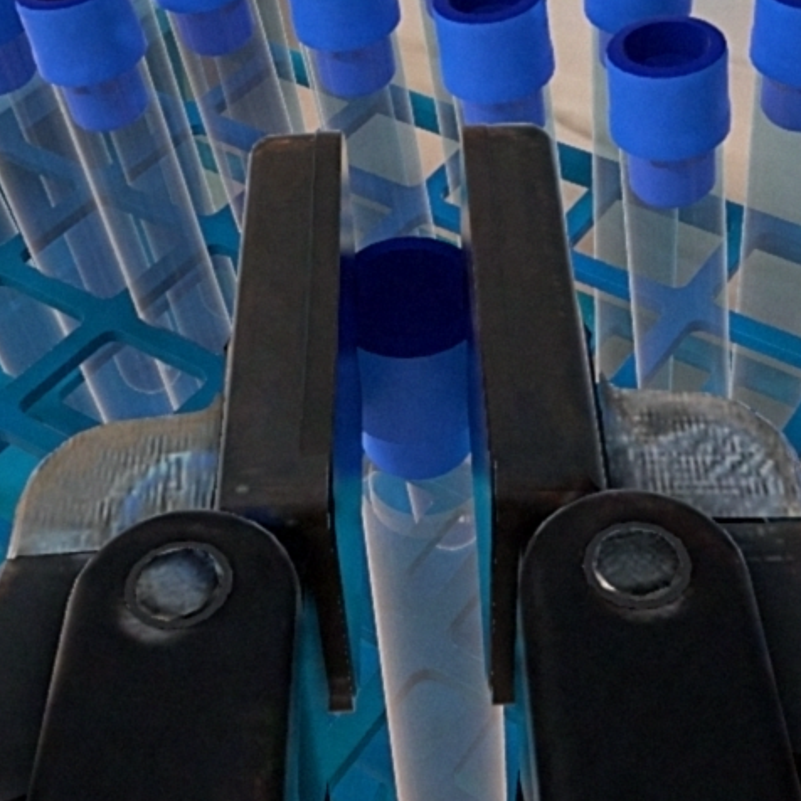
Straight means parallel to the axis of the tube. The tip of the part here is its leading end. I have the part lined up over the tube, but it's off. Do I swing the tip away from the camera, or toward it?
Toward the camera.
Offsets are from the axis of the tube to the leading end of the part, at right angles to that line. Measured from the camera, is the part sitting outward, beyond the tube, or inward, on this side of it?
Outward
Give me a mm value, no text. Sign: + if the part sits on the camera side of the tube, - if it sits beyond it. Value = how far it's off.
-3
